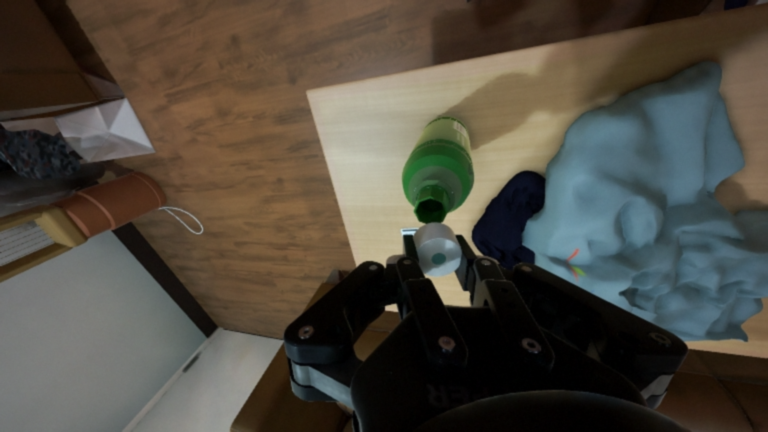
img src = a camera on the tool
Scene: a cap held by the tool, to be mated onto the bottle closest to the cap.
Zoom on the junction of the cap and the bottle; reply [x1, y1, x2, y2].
[390, 170, 500, 280]
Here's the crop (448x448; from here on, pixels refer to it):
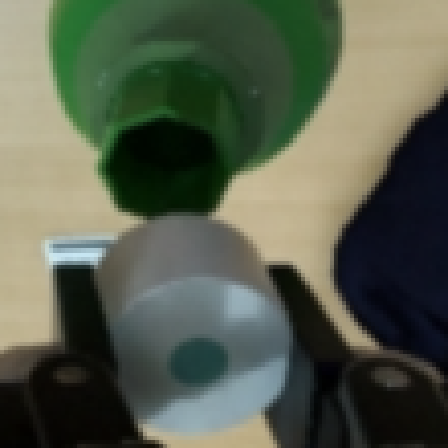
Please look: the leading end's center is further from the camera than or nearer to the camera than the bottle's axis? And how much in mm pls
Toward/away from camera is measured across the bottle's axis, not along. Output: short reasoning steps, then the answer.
Leading end at (176, 287), bottle at (164, 169)
Gap along the axis ≈ 15.8 mm
Pushed straight on, it lands at (184, 236)
Its miss has a component of 62.4 px further from the camera
Scale that way ≈ 4.63 px/mm
Offset = 62.4 / 4.63 = 13.5 mm
Answer: Further, 13.5 mm
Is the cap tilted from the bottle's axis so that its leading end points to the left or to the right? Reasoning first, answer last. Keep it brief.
Leading end at (176, 287)
20 mm back along its center line: (197, 359)
If it were straight, that would be at (165, 365)
The difference has a component of 30.7 px to the right
At about 6.68 px/mm, that's 30.7 / 6.68 = 4.6 mm
Its rear end leans asin(4.6 / 20) = 13° that way, so its leading end points to the left
Answer: Left
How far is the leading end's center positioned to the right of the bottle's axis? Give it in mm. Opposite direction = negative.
+5.4
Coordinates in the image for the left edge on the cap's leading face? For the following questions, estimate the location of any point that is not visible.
(89, 282)
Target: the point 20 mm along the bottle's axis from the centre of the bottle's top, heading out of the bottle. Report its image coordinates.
(152, 232)
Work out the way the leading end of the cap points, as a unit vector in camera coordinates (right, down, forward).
[0.02, -0.46, 0.89]
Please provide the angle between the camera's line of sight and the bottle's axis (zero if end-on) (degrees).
31 deg
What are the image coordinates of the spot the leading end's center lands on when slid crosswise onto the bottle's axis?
(155, 217)
